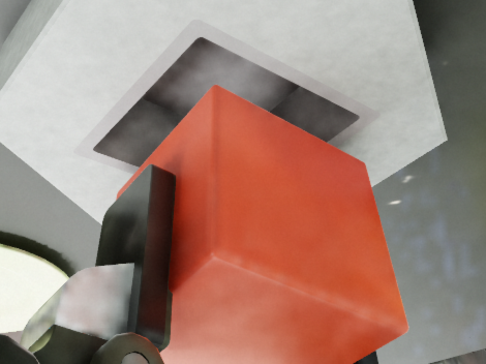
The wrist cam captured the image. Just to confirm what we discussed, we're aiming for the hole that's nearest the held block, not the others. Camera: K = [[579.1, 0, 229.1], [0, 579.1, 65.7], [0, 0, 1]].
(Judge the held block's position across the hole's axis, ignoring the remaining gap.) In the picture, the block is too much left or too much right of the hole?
Too much right
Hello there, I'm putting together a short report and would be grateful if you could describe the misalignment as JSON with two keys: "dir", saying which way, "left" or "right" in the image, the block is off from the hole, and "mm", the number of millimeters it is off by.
{"dir": "right", "mm": 3}
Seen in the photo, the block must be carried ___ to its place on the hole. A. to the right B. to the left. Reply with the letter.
B
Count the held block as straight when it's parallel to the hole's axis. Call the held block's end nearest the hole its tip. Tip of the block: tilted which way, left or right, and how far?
2° to the right
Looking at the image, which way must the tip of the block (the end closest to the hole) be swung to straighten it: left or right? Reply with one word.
left
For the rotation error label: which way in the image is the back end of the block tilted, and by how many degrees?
Left, 2°
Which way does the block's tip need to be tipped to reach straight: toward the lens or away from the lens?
Toward the lens, by 8°.
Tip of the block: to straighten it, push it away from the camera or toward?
Toward
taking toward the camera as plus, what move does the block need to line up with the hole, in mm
+12 mm
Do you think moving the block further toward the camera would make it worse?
No
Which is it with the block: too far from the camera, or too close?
Too far from the camera, 12 mm.
